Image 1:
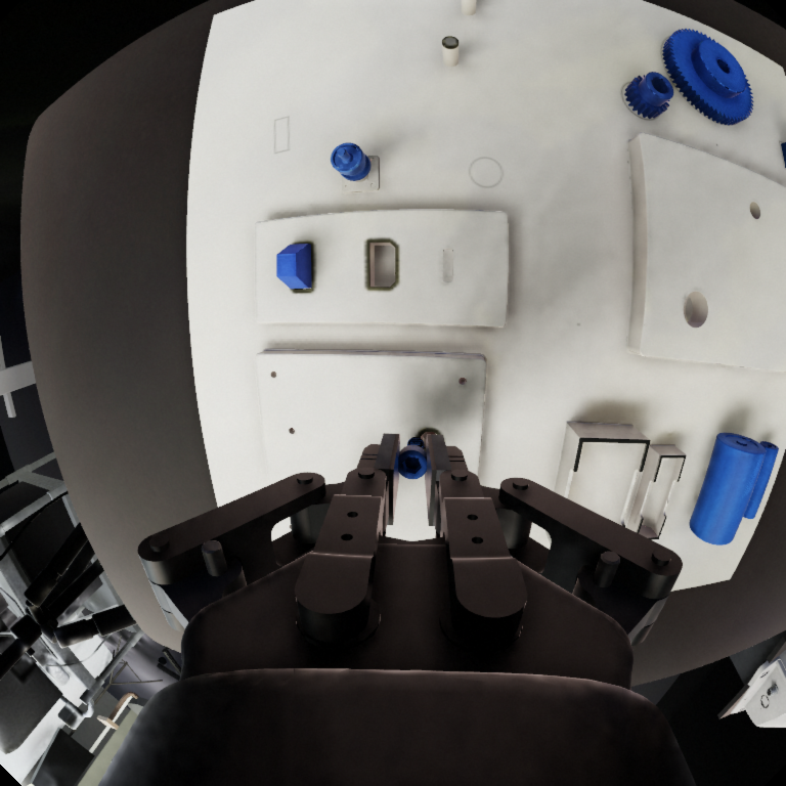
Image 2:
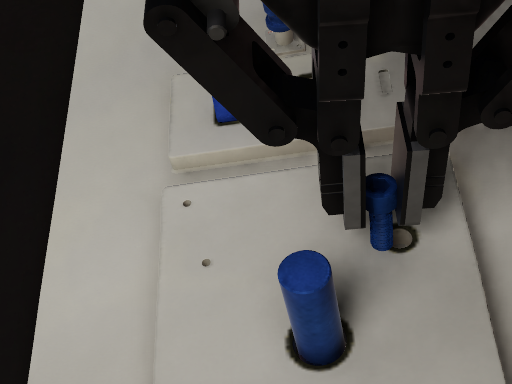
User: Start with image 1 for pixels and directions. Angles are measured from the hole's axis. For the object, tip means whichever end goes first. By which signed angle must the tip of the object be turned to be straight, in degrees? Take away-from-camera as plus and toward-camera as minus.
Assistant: -7.0°
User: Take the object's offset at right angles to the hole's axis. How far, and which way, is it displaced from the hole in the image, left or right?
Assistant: 6.1 mm left
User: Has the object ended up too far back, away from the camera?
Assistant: Yes
